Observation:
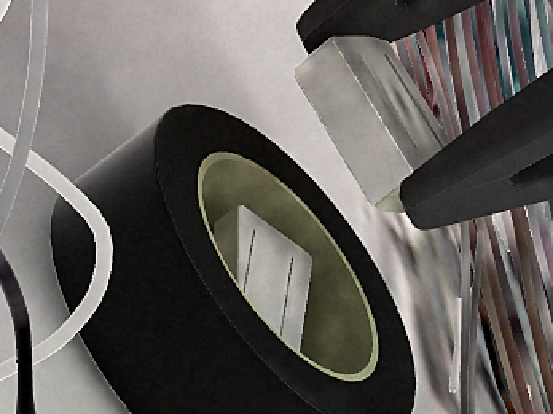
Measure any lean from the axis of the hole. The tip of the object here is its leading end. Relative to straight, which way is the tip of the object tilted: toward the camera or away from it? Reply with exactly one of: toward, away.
toward
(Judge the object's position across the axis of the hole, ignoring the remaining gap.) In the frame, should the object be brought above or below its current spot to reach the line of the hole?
Below
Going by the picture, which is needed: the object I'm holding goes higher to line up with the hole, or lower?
lower
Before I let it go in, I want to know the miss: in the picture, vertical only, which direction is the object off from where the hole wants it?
Up
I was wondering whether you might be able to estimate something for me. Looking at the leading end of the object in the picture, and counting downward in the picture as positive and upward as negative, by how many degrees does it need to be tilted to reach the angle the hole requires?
-3°
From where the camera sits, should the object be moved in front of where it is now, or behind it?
in front
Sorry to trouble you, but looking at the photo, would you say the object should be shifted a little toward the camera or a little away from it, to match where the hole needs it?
toward
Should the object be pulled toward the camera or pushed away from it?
pulled
